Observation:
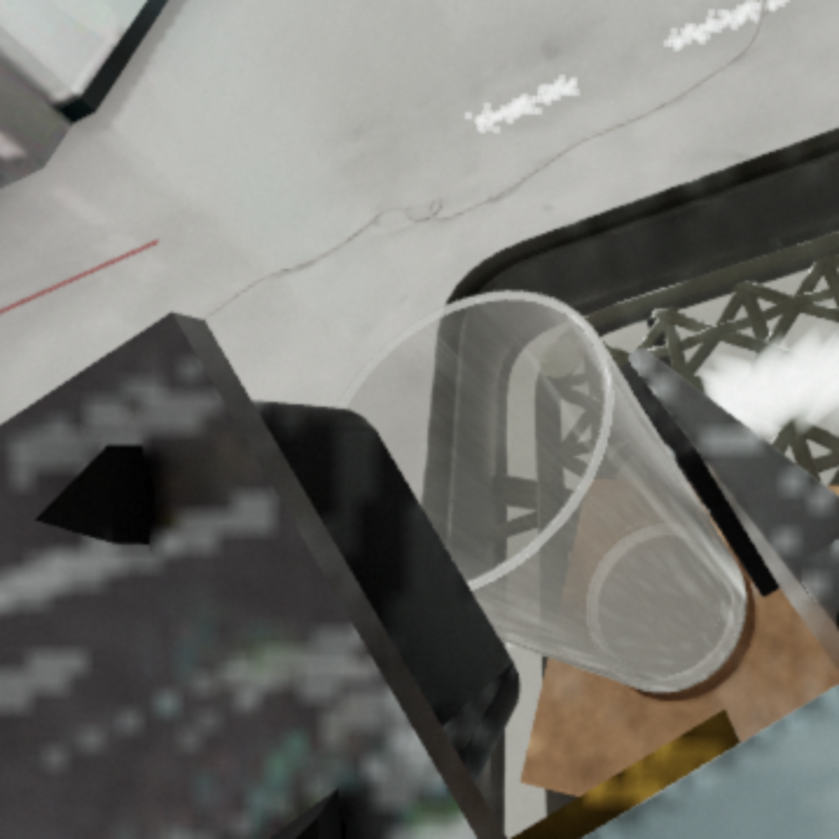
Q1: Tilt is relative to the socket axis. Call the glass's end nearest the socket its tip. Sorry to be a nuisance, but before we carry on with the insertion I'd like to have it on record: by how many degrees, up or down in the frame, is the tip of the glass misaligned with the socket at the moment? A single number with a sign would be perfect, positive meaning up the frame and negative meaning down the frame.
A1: +2°
